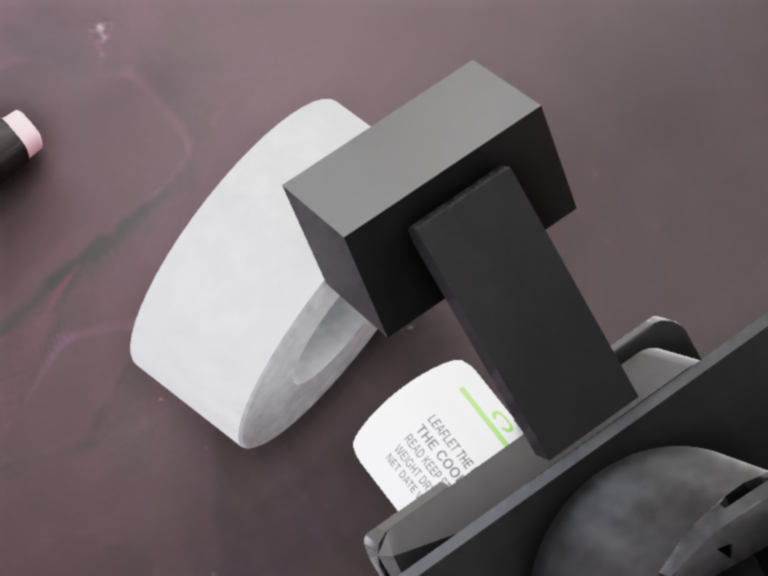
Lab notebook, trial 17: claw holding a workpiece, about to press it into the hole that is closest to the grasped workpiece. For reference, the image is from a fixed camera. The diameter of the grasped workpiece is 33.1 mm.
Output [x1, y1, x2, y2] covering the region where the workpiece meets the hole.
[110, 120, 560, 570]
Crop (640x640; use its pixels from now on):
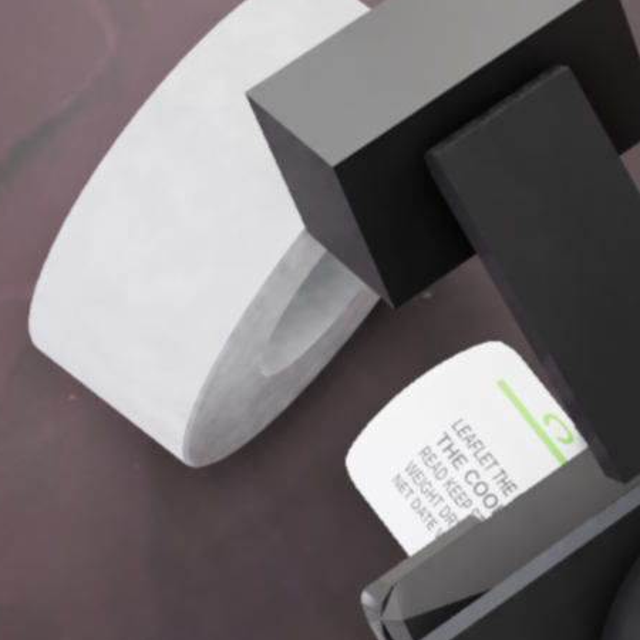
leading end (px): [422, 402]
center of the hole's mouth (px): [337, 279]
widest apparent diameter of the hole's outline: 239 px
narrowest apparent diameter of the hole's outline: 50 px
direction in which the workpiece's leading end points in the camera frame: [-0.60, -0.75, 0.29]
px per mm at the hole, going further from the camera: 1.3
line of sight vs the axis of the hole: 78°
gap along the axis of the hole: 24.5 mm
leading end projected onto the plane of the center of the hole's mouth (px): [302, 310]
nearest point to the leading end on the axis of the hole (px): [455, 369]
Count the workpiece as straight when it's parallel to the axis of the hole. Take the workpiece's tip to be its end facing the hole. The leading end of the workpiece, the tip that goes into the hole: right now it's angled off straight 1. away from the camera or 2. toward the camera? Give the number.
1
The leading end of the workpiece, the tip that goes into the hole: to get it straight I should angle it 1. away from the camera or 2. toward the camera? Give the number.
2
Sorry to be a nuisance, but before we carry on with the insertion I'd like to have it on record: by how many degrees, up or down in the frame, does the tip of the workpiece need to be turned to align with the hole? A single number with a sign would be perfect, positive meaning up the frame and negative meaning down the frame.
-14°
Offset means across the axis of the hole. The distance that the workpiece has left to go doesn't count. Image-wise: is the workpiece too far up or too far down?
Too far down
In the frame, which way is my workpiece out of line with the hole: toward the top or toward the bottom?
bottom
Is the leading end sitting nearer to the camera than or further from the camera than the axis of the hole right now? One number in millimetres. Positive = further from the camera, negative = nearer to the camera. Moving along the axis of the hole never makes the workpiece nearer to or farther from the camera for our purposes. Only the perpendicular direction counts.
-6.3
